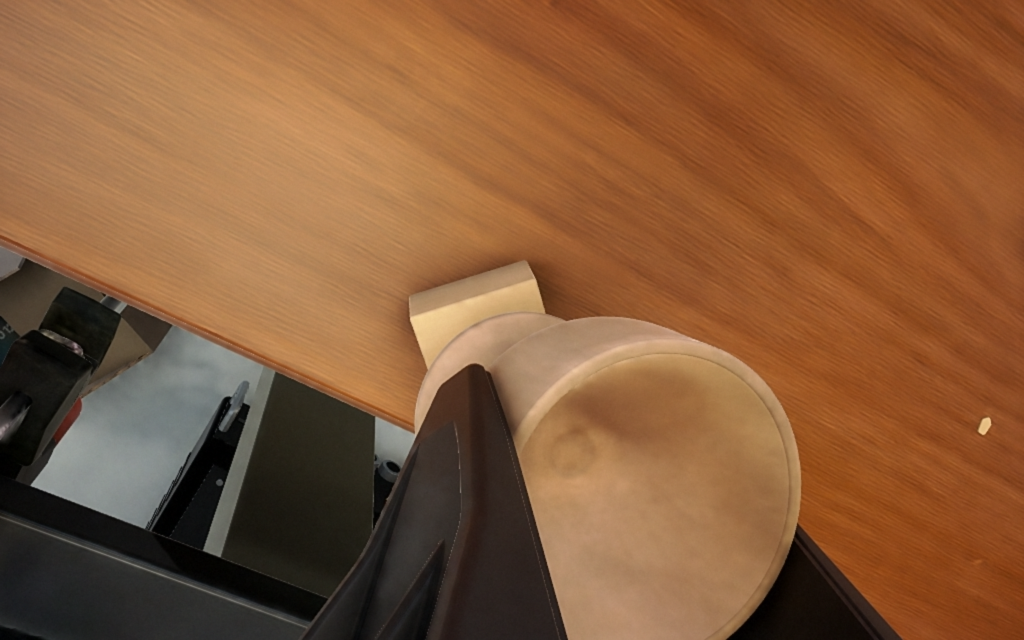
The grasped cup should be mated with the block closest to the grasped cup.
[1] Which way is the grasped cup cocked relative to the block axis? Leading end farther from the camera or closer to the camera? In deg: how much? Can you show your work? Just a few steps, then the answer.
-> Leading end at [516, 414]
50 mm back along its center line: [630, 496]
If it were straight, that would be at [564, 579]
The difference has a component of 50.2 px closer to the camera
At about 5.82 px/mm, that's 50.2 / 5.82 = 8.6 mm
Its rear end leans asin(8.6 / 50) = 10° that way, so its leading end points farther from the camera
=> Farther, 10°

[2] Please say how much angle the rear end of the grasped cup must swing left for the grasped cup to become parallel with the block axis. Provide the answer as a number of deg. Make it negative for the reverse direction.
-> +14

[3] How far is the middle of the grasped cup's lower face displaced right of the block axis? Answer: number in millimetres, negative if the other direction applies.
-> +1.8

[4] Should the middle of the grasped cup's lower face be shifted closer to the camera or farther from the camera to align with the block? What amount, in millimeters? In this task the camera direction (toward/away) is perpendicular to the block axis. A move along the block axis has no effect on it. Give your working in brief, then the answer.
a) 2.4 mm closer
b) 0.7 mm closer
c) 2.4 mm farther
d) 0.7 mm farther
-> Leading end at [516, 414], block at [490, 355]
Gap along the axis ≈ 25.5 mm
Pushed straight on, it lands at [500, 362]
Its miss has a component of 9.8 px farther from the camera
Scale that way ≈ 4.03 px/mm
Offset = 9.8 / 4.03 = 2.4 mm
=> a
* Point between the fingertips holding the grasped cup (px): [598, 427]
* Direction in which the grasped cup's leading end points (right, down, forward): [-0.32, -0.12, 0.94]
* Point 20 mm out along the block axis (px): [501, 394]
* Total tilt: 17°
